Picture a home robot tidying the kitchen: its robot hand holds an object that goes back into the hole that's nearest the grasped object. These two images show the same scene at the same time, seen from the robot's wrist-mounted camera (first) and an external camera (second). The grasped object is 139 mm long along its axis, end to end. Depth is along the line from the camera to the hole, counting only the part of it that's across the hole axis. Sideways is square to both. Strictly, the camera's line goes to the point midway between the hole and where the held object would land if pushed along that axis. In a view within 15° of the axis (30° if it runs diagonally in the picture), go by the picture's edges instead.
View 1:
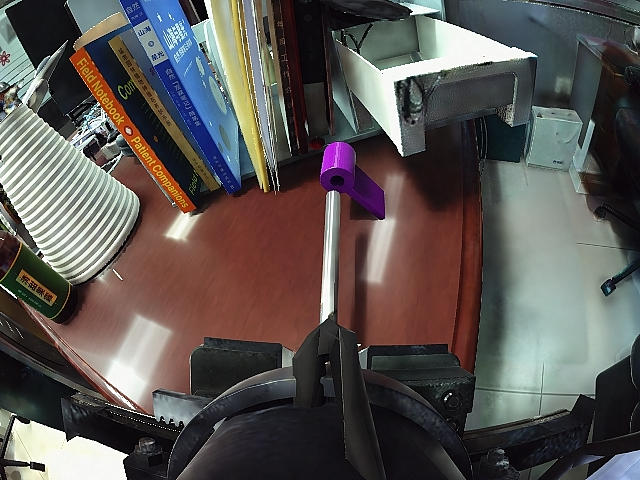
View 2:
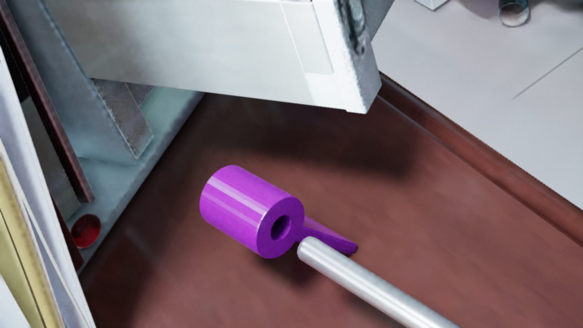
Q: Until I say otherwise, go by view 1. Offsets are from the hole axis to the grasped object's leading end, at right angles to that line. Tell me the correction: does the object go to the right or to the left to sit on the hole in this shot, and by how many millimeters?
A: To the right, 2 millimeters

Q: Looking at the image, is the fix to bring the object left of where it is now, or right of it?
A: The fix is to bring it right.

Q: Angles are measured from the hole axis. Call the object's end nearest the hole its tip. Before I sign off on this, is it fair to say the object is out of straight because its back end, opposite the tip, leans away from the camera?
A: Yes

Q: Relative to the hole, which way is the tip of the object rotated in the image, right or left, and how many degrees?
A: Left, 3.3 degrees
